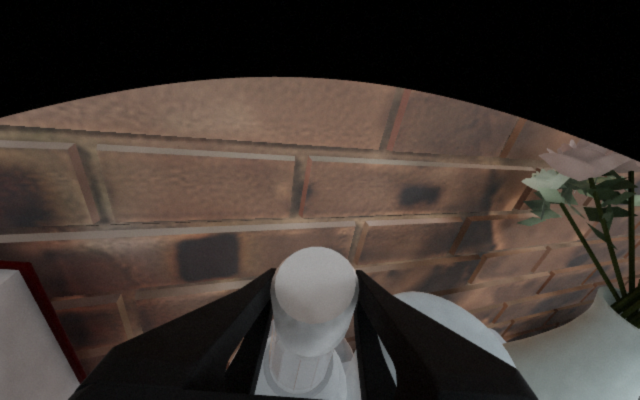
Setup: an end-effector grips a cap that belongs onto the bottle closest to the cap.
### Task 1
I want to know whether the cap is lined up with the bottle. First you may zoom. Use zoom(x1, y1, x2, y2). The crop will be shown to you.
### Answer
zoom(210, 240, 360, 390)
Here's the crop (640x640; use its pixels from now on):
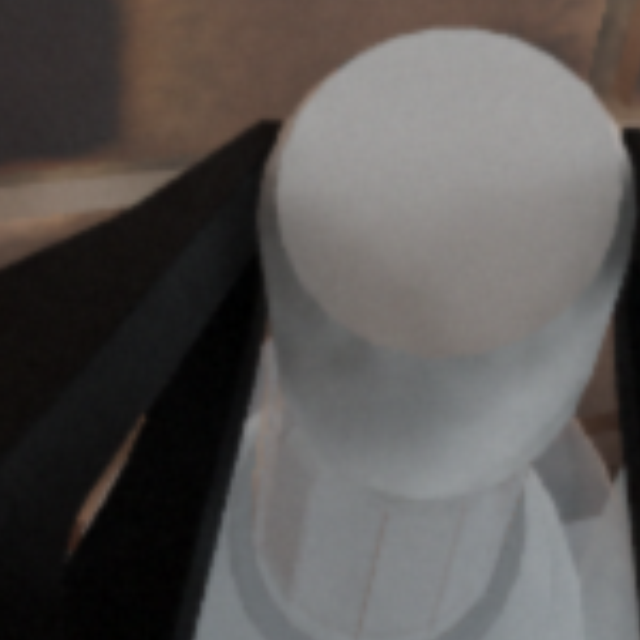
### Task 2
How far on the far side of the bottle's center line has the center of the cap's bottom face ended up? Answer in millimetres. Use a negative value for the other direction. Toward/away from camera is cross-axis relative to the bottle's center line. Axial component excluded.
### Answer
2.6
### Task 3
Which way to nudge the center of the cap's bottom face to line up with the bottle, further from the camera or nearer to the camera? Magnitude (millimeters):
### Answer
Nearer, 2.6 mm
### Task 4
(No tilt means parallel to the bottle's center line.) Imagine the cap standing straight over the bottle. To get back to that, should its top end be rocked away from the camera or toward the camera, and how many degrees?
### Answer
Away from the camera, 15 degrees.
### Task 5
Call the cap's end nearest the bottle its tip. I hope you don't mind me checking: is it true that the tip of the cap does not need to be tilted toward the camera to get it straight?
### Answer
No
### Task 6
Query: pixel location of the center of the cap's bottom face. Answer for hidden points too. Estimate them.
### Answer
[438, 310]
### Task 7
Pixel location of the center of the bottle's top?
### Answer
[409, 372]
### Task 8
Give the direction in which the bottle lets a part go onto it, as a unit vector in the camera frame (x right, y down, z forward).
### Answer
[-0.17, 0.86, 0.49]
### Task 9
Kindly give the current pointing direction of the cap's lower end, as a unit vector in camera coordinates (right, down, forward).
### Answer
[-0.06, 0.72, 0.69]
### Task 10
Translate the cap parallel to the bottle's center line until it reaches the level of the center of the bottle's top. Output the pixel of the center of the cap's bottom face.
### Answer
[427, 355]
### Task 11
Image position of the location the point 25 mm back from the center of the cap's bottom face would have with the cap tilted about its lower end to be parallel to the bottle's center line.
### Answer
[476, 149]
